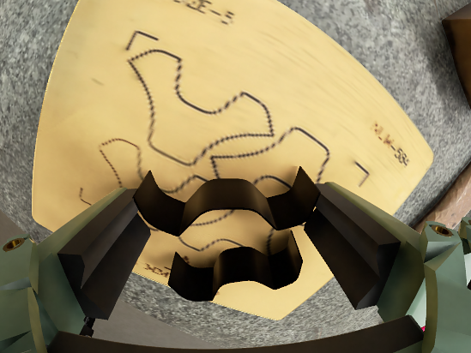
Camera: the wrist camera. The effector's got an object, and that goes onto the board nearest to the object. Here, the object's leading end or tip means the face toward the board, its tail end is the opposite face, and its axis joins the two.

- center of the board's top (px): (220, 184)
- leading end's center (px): (225, 185)
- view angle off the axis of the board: 26 deg
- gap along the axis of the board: 3.1 mm
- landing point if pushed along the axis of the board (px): (225, 182)
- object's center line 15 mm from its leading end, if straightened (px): (225, 202)
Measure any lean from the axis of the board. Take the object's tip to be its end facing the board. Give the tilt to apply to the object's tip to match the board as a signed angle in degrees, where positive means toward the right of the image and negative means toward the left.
+2°
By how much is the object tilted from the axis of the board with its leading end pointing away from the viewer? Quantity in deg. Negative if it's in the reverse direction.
-1
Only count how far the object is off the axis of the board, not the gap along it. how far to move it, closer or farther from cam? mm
farther, 1.1 mm
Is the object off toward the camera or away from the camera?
toward the camera
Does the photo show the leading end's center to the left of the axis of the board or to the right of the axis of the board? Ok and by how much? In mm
2.5 mm right
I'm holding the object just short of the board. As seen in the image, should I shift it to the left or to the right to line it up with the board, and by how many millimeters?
To the left, 2.5 mm
